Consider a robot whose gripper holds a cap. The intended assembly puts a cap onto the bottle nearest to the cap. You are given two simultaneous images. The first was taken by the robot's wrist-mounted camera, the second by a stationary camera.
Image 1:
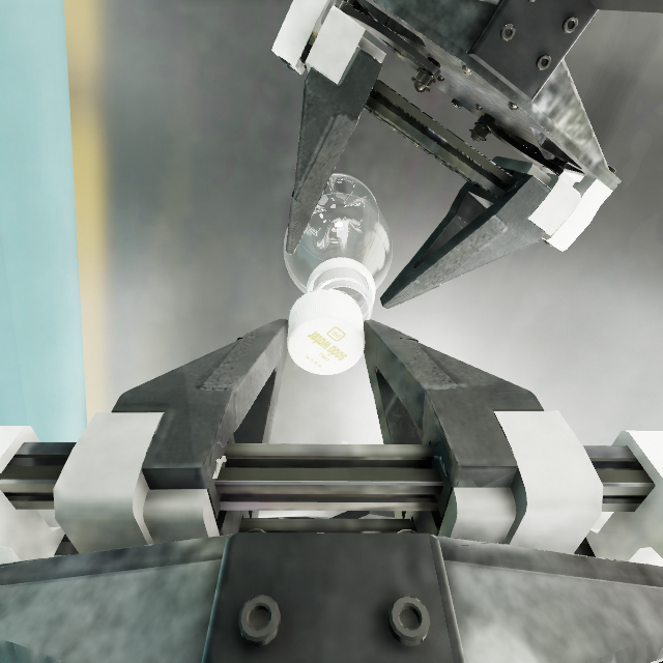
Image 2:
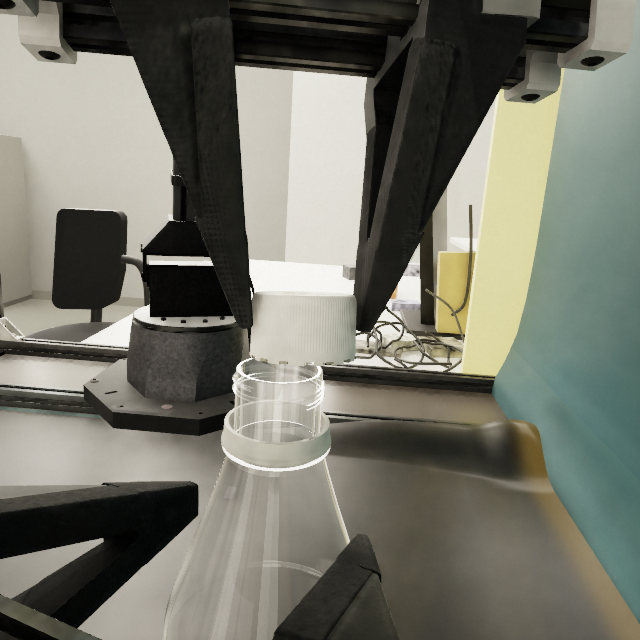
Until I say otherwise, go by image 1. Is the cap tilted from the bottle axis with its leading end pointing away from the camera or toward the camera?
Toward
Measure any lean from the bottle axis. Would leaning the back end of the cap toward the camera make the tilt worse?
No
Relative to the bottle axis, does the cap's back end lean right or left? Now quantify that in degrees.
Right, 0.1°
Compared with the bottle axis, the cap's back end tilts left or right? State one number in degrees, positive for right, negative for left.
0.1
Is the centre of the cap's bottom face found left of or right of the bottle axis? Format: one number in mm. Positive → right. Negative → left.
-6.8
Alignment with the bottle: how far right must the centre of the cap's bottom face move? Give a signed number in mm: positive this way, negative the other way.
6.8
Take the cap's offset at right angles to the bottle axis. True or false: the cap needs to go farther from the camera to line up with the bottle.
False
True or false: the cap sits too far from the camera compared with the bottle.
True
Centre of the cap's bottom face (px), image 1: (325, 319)
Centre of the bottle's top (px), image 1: (342, 311)
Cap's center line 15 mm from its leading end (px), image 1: (325, 342)
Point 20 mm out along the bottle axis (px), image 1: (343, 333)
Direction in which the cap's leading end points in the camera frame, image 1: [-0.01, -0.60, 0.80]
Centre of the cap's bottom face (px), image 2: (302, 356)
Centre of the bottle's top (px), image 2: (279, 368)
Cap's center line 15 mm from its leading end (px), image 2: (304, 304)
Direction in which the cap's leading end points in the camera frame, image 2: [-0.03, 1.00, 0.09]
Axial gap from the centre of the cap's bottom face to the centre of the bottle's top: 2.6 mm
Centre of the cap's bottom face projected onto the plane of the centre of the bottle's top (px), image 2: (302, 365)
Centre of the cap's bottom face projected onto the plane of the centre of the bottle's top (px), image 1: (325, 317)
